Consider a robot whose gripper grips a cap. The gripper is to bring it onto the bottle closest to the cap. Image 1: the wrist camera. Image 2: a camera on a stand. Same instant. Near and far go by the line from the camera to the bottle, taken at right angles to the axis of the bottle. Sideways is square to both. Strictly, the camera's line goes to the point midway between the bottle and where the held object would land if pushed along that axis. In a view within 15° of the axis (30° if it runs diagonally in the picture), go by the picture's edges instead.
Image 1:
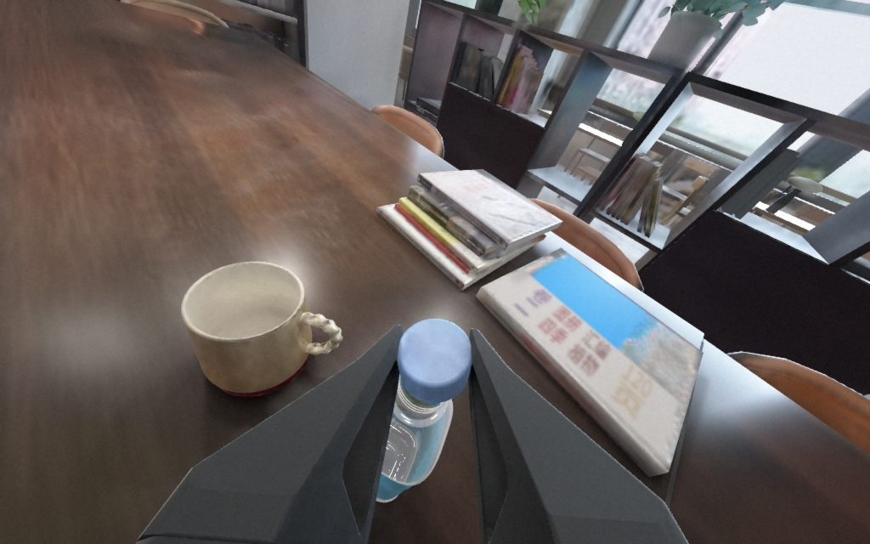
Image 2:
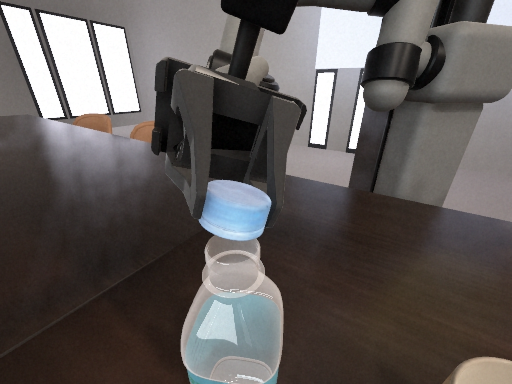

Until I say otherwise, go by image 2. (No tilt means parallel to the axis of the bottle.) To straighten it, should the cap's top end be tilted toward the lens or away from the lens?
Toward the lens, 5 degrees.
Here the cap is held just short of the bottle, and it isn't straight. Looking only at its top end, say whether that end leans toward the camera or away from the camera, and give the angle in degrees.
Away from the camera, 5°
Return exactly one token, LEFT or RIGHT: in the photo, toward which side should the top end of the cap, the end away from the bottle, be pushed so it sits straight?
LEFT
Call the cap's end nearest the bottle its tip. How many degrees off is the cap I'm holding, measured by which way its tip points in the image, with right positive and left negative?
-15°
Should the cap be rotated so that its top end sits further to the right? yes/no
no
